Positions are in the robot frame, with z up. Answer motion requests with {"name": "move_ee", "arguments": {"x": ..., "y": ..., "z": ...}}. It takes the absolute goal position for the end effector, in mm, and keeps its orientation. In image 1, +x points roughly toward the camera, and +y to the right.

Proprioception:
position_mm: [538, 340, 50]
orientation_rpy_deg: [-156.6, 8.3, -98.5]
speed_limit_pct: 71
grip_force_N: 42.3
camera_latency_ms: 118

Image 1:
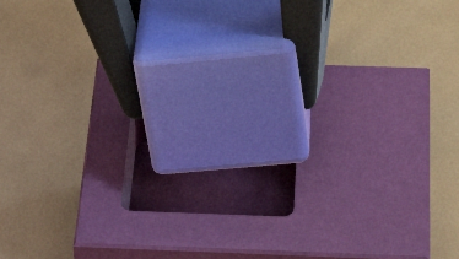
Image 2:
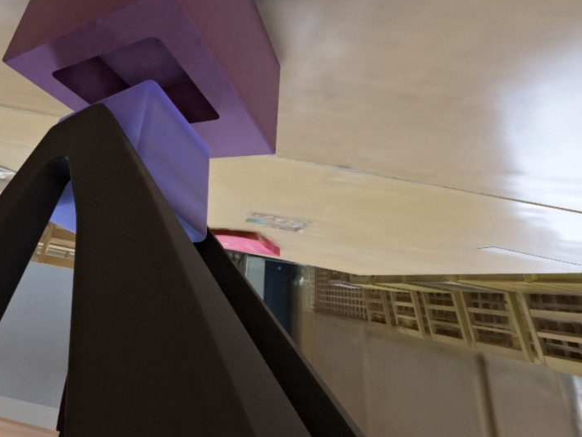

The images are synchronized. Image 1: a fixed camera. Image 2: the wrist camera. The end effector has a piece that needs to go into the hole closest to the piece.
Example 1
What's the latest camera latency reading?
118 ms
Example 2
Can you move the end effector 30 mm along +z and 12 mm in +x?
{"name": "move_ee", "arguments": {"x": 550, "y": 340, "z": 80}}
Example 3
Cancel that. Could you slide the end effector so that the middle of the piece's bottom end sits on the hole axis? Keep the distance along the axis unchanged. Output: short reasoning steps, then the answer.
Now at [538, 340, 50]
Move by [-2, -4, 0]
x: 538 - 2 = 536
y: 340 - 4 = 336
z: 50 + 0 = 50
Final answer: {"name": "move_ee", "arguments": {"x": 536, "y": 336, "z": 50}}
